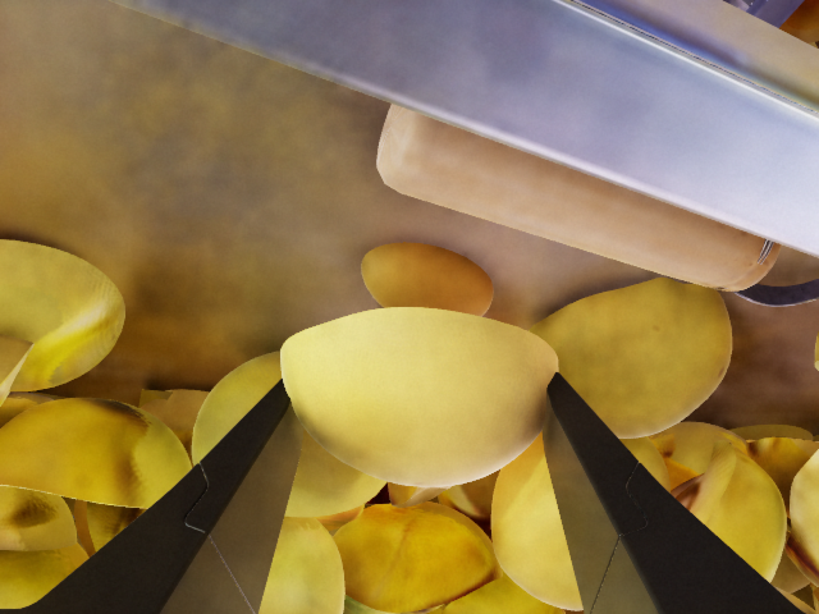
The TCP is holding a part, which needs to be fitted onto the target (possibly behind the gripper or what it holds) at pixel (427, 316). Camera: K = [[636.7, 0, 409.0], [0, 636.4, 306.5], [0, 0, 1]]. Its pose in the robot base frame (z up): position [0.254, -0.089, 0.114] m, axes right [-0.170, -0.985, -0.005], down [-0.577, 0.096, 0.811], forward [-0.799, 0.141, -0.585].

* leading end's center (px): (422, 364)
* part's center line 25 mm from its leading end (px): (424, 465)
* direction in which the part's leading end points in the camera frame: [-0.01, -0.89, 0.45]
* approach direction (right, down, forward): [0.01, -0.81, 0.59]
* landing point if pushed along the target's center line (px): (421, 299)

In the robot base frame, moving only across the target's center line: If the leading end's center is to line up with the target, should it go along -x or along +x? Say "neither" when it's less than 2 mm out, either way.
-x

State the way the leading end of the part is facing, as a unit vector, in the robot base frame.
[0.16, -0.01, -0.99]

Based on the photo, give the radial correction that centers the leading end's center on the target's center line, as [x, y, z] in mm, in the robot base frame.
[-8.3, -0.5, 0.0]

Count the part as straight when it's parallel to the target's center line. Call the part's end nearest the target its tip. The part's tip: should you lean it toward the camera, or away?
away

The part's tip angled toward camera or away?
toward

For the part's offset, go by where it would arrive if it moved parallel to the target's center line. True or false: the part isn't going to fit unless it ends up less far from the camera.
False

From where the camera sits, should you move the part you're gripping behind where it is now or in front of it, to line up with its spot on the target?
Behind
